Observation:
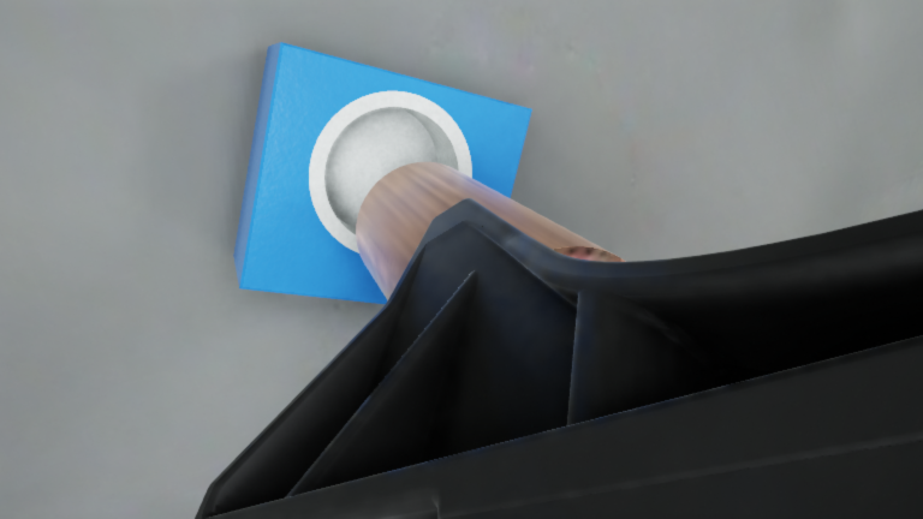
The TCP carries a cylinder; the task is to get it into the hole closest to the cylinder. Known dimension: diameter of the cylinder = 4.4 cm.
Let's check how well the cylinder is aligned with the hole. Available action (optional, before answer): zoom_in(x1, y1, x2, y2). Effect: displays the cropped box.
zoom_in(140, 0, 530, 390)
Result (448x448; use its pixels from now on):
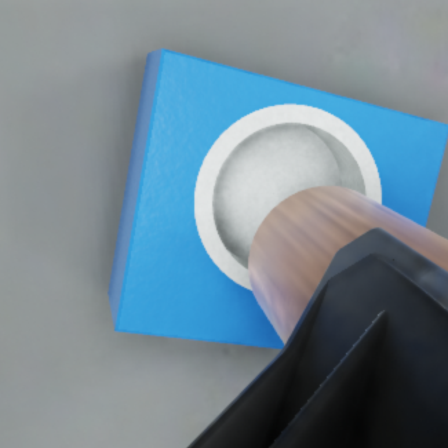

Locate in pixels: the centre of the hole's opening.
(292, 204)

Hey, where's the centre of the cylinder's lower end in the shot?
(325, 262)

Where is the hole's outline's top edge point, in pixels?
(289, 122)

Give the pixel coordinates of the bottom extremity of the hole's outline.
(294, 280)

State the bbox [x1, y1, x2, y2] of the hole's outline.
[212, 122, 366, 280]

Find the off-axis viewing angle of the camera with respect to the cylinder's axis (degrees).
22°

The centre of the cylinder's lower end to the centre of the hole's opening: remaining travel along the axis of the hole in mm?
8 mm

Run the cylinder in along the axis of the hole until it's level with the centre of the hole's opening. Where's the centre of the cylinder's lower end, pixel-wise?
(316, 256)

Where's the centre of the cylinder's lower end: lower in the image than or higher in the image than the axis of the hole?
Lower

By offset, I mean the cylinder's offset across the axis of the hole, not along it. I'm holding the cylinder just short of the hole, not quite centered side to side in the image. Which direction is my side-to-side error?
Rightward.

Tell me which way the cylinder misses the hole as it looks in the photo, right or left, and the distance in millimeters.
Right, 7 millimeters

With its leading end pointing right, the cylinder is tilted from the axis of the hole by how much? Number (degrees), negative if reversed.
2
